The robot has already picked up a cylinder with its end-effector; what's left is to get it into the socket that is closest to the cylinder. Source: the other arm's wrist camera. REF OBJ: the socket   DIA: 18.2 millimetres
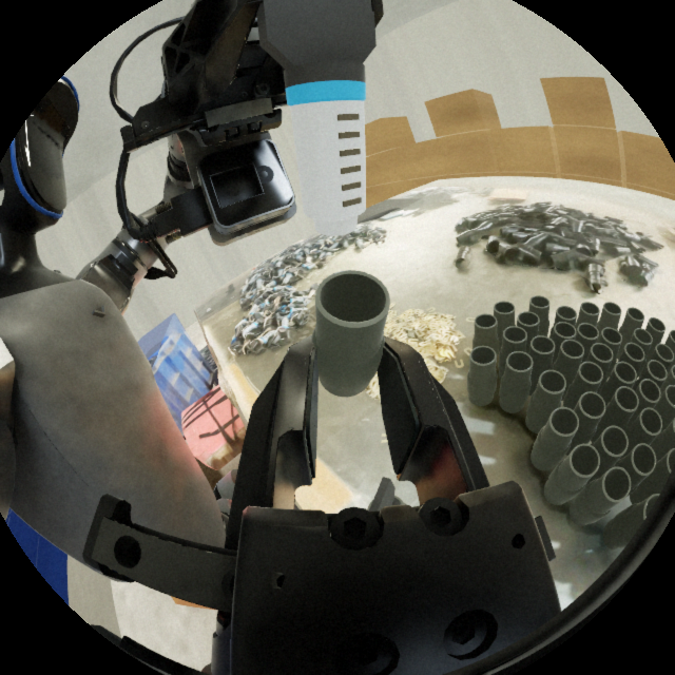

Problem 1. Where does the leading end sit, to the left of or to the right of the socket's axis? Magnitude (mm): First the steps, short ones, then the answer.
Leading end at (335, 226), socket at (353, 294)
Gap along the axis ≈ 17.6 mm
Pushed straight in, it lands at (334, 277)
Its miss has a component of 20.0 px to the left
Scale that way ≈ 3.55 px/mm
Offset = 20.0 / 3.55 = 5.6 mm
So: Left, 5.6 mm
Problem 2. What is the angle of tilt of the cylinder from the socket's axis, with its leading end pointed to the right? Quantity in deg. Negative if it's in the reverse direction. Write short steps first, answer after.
Leading end at (335, 226)
30 mm back along its center line: (326, 102)
If it were straight, that would be at (340, 102)
The difference has a component of 14.8 px to the left
At about 5.23 px/mm, that's 14.8 / 5.23 = 2.8 mm
Its tail end leans asin(2.8 / 30) = 5° that way, so its leading end points to the right
So: 5
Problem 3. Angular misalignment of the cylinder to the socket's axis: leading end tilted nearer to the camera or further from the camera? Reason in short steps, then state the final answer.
If it were straight, the cylinder would be seen about 57° from end-on
It's seen about 65° from end-on
Its tail end leans 65 - 57 = 8° further from the camera, so its leading end points nearer to the camera
So: Nearer
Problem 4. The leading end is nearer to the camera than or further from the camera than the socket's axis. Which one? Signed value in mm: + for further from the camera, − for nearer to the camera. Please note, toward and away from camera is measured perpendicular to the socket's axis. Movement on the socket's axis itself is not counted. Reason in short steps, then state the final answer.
Leading end at (335, 226), socket at (353, 294)
Gap along the axis ≈ 17.6 mm
Pushed straight in, it lands at (334, 277)
Its miss has a component of 15.5 px further from the camera
Scale that way ≈ 2.52 px/mm
Offset = 15.5 / 2.52 = 6.2 mm
So: 6.2
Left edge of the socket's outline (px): (319, 292)
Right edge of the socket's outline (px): (386, 297)
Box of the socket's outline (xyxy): [319, 271, 386, 321]
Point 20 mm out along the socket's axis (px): (359, 233)
